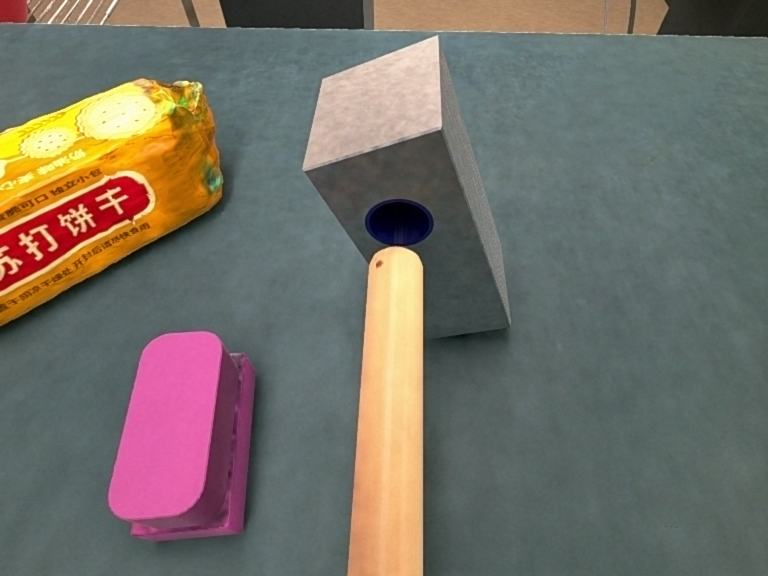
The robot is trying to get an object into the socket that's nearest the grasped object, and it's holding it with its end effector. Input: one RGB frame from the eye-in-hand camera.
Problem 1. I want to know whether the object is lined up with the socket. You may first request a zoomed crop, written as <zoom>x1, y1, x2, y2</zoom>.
<zoom>230, 100, 600, 470</zoom>
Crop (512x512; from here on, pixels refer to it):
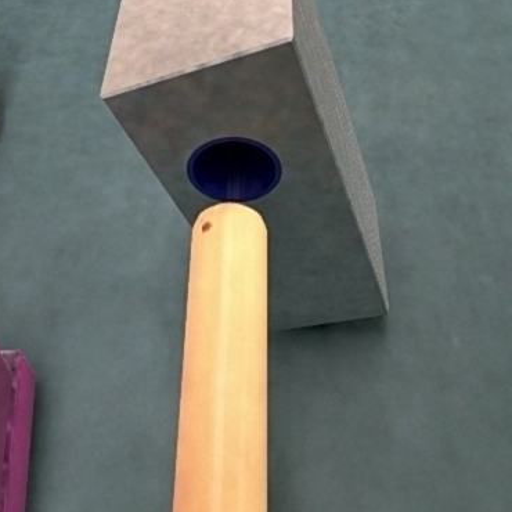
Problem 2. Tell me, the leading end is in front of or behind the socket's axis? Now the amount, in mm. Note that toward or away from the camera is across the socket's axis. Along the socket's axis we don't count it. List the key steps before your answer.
Leading end at (230, 212), socket at (234, 171)
Gap along the axis ≈ 16.2 mm
Pushed straight in, it lands at (232, 155)
Its miss has a component of 16.6 px toward the viewer
Scale that way ≈ 3.14 px/mm
Offset = 16.6 / 3.14 = 5.3 mm
Final answer: in front, 5.3 mm
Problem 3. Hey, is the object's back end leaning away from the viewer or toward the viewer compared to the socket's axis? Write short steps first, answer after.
Leading end at (230, 212)
50 mm back along its center line: (221, 464)
If it were straight, that would be at (220, 456)
The difference has a component of 9.0 px away from the viewer
At about 1.91 px/mm, that's 9.0 / 1.91 = 4.7 mm
Its back end leans asin(4.7 / 50) = 5° that way, so its leading end points toward the viewer
Final answer: away
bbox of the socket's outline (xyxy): [192, 141, 275, 198]
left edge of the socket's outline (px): (192, 170)
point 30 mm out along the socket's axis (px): (229, 283)
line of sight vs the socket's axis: 47°
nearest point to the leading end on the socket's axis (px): (231, 228)
